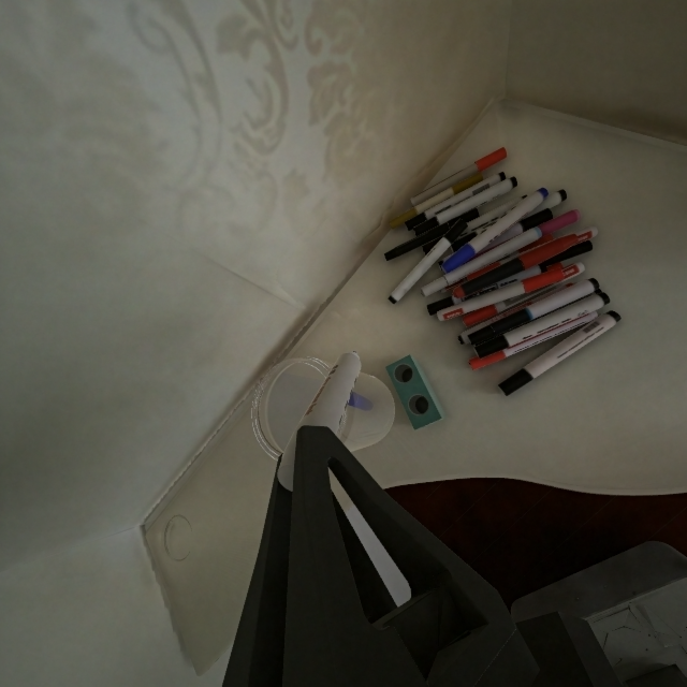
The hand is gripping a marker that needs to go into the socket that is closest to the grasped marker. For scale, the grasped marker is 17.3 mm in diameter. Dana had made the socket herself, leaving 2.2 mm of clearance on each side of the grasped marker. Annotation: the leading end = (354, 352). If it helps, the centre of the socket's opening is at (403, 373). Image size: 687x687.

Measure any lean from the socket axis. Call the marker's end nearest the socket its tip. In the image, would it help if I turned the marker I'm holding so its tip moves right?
Yes

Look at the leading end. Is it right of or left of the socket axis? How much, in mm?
left, 3.9 mm

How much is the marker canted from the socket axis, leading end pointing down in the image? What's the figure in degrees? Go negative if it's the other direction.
-32.0

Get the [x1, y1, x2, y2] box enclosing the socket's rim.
[394, 364, 412, 382]

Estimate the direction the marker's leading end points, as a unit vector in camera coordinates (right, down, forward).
[0.21, -0.33, 0.92]

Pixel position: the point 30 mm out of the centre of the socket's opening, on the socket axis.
(397, 370)

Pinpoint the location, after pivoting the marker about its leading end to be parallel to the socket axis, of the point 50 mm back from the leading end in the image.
(323, 337)

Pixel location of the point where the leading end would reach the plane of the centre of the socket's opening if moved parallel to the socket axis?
(400, 373)
